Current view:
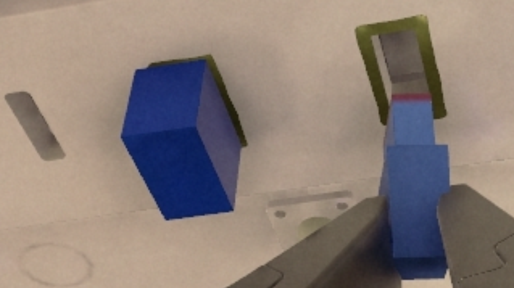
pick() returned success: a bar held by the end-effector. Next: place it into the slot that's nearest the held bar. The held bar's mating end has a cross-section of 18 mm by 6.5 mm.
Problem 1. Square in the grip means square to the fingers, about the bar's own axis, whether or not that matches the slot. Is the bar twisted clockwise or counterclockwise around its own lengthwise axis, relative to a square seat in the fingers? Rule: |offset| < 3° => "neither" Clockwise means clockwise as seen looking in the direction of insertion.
Clockwise

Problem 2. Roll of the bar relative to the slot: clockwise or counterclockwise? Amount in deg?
Clockwise, 15.2°

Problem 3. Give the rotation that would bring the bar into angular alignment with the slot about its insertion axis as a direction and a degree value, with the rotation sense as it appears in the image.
anticlockwise 15.2 deg

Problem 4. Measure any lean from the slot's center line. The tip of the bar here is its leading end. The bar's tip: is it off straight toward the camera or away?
Toward, by 15.9°.

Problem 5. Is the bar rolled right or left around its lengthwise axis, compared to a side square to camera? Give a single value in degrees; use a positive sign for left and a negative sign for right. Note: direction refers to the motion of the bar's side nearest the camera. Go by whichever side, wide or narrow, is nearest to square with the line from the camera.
-8.4

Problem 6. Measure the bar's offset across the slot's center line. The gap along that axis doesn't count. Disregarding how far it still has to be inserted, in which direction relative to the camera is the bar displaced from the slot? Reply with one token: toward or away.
away
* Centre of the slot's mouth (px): (402, 75)
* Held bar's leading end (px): (405, 120)
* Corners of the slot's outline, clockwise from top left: (369, 35), (415, 28), (434, 111), (391, 118)
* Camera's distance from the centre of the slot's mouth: 18.1 cm
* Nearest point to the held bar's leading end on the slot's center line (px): (403, 96)
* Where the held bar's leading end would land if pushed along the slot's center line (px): (404, 99)
